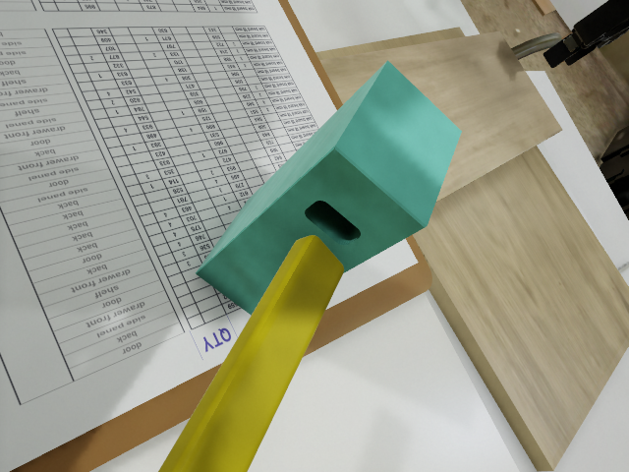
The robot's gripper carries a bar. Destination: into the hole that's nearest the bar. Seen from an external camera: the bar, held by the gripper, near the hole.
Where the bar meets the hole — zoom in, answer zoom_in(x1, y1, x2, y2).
zoom_in(130, 130, 460, 460)
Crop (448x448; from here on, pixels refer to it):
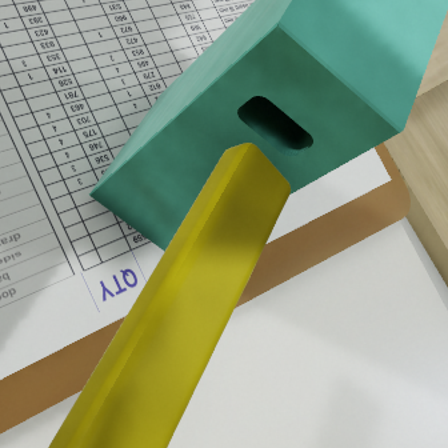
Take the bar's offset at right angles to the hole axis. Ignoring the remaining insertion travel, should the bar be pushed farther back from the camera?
Yes.
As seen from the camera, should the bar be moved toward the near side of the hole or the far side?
far
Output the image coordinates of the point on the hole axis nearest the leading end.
[253, 167]
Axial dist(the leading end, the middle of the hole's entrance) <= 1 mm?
no
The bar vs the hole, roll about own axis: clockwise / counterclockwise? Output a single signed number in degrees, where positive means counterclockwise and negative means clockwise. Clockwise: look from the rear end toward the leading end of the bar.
-13
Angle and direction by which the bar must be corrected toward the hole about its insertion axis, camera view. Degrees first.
13° counterclockwise
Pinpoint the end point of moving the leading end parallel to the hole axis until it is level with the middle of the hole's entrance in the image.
[282, 125]
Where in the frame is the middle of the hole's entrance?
[275, 127]
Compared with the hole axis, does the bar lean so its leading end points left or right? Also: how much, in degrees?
0°
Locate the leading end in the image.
[261, 166]
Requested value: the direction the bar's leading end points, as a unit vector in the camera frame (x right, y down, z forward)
[0.39, -0.68, 0.62]
